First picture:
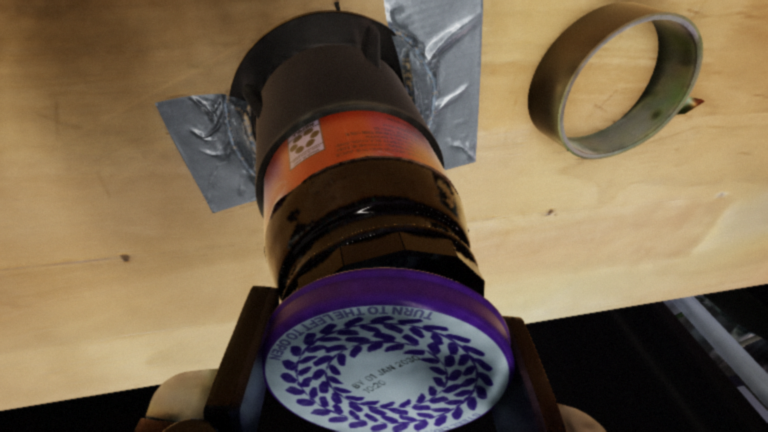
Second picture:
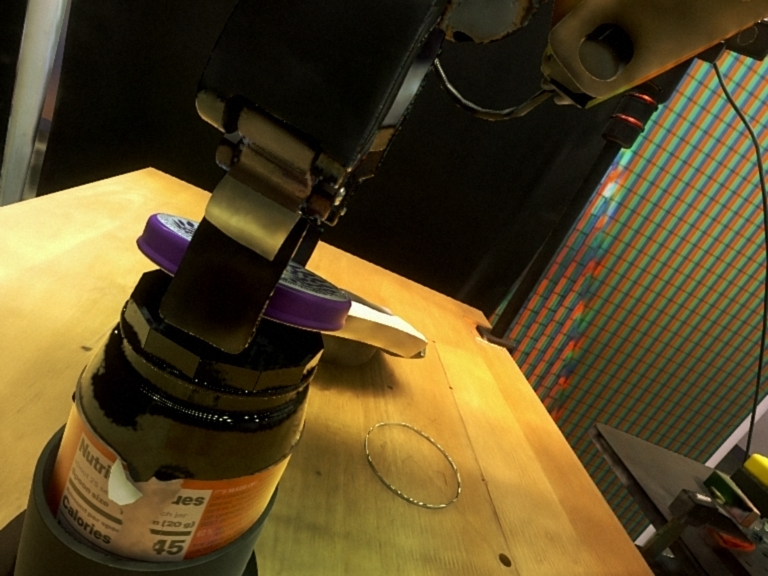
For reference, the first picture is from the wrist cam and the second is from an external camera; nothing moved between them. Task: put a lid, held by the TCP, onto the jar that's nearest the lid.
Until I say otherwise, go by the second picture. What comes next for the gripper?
Swing the lid's back end 3° left and 13° closer to the camera, pivoting on its leading end. Move the lid 2.8 mm closer to the camera. Then slide it straight on.
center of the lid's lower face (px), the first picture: (386, 351)
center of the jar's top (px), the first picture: (389, 323)
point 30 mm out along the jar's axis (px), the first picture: (417, 428)
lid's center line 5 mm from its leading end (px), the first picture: (386, 368)
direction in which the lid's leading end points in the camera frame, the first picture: [0.02, -0.61, 0.79]
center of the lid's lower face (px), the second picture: (248, 284)
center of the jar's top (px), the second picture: (237, 310)
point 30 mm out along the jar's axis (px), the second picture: (270, 226)
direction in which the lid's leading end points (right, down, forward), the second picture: [-0.43, 0.90, 0.07]
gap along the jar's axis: 8.7 mm
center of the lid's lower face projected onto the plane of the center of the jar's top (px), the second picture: (238, 307)
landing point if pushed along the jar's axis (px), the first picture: (380, 325)
